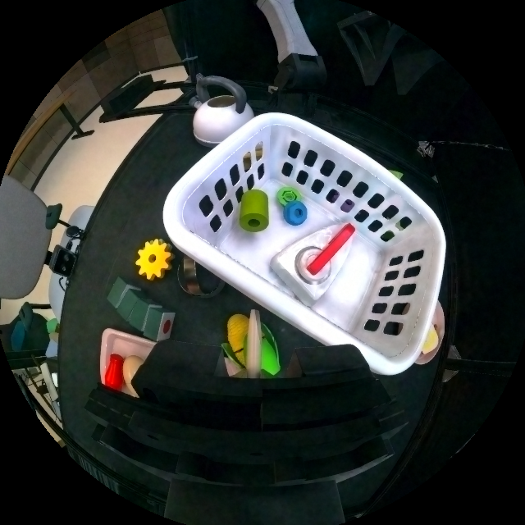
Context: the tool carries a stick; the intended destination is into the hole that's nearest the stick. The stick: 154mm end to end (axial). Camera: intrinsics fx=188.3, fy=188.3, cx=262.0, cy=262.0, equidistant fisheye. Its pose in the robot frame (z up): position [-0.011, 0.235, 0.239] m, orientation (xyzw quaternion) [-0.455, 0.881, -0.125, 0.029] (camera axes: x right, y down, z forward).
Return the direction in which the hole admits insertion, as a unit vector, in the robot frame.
[0.77, -0.58, -0.25]

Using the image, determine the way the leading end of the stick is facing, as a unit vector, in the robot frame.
[0.79, -0.61, -0.07]

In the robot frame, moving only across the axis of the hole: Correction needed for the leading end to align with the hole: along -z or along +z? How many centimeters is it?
-z, 0.2 cm

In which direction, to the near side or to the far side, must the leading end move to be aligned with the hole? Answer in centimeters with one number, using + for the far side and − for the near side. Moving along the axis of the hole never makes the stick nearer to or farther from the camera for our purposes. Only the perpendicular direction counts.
0.2

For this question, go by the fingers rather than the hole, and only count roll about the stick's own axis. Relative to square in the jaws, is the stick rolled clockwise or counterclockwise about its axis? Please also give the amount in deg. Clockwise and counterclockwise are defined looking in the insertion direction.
Unclear from this view: probably between 5° counterclockwise and 35° counterclockwise. A closer look or another angle would help.

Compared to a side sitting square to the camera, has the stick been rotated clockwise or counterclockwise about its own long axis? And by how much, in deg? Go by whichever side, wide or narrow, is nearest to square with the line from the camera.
Can't tell exactly from this view: probably between 8° counterclockwise and 38° counterclockwise. A closer look or another angle would help.

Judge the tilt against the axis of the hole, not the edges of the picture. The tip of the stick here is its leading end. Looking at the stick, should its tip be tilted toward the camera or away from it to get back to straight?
away
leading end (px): (255, 309)
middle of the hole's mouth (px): (253, 223)
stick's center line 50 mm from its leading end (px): (253, 368)
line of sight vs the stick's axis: 86°
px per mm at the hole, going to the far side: 0.6
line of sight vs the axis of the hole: 49°
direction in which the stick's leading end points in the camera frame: [0.02, -0.95, 0.31]
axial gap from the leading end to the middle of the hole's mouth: 9.6 cm
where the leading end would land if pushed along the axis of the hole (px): (256, 221)
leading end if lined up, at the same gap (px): (251, 310)
